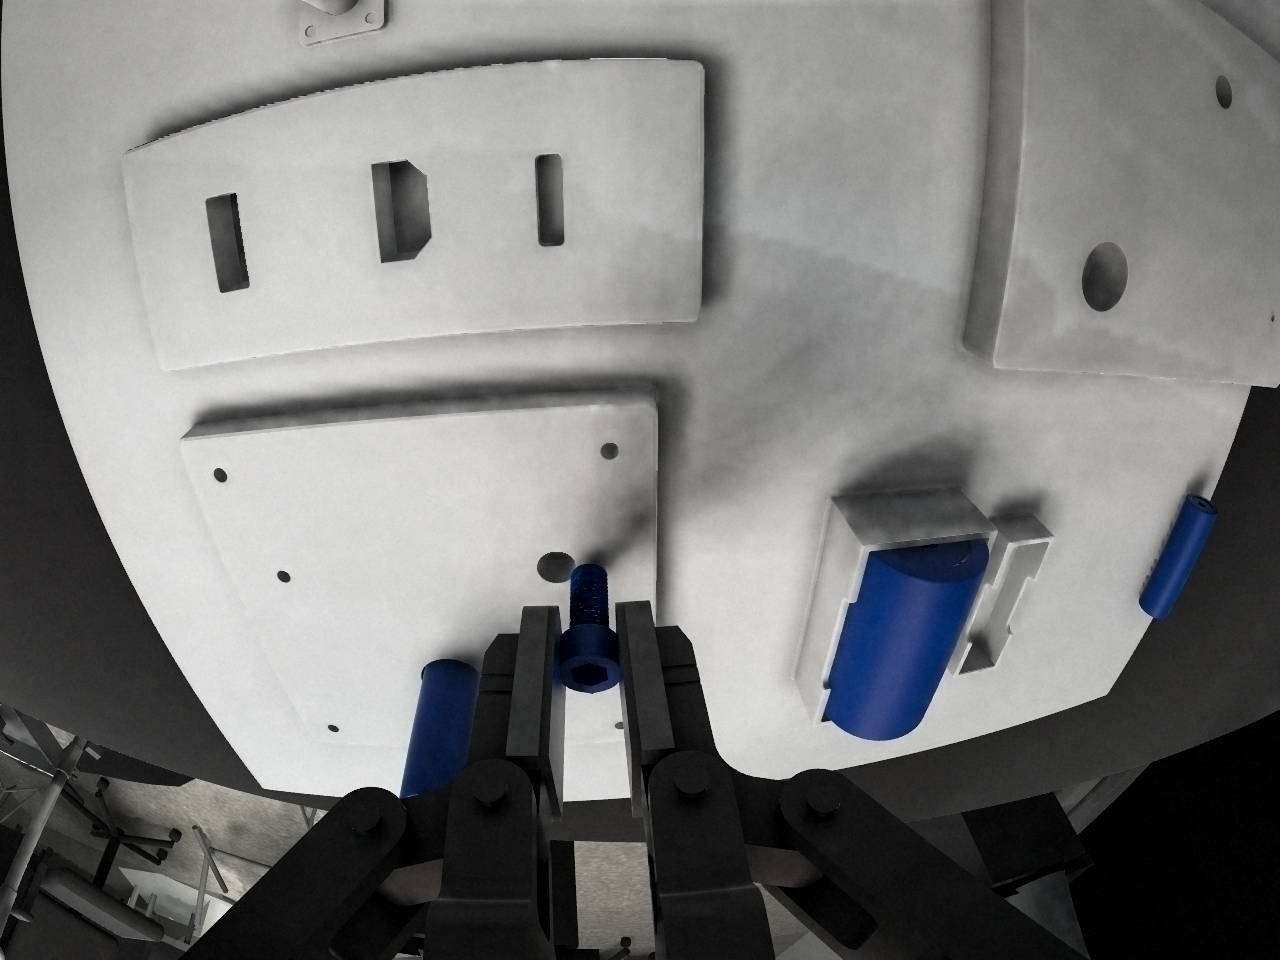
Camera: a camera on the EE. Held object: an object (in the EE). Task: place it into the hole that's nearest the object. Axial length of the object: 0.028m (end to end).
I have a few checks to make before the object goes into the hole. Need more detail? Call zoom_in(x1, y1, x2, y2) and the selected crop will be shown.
zoom_in(460, 510, 660, 710)
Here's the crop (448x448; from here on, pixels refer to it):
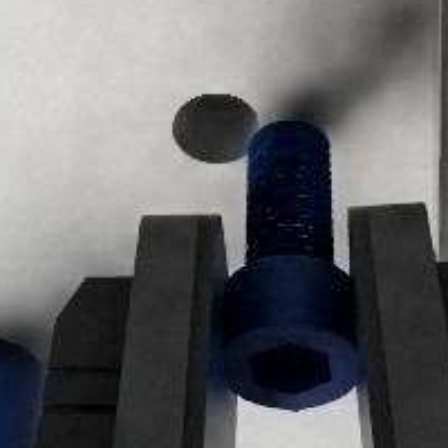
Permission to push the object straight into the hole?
No. Tilt the object's back end 5 degrees nearer to the camera, pivoting on its leading end. Move the object 7.3 mm to the left. Then slide it straight in.
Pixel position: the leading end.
(288, 145)
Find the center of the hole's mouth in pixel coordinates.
(216, 129)
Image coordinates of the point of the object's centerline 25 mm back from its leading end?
(290, 342)
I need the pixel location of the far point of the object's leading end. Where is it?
(288, 174)
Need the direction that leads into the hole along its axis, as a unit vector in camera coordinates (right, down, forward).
[-0.10, -0.50, 0.86]
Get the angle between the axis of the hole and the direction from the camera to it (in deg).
38 degrees
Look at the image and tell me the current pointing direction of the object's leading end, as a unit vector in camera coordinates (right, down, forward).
[-0.07, -0.57, 0.82]
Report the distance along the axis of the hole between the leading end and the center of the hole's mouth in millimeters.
3.0 mm
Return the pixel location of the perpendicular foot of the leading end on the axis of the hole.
(216, 147)
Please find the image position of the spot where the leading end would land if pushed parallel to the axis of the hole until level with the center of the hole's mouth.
(288, 127)
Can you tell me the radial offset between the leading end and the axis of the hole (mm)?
7.3 mm
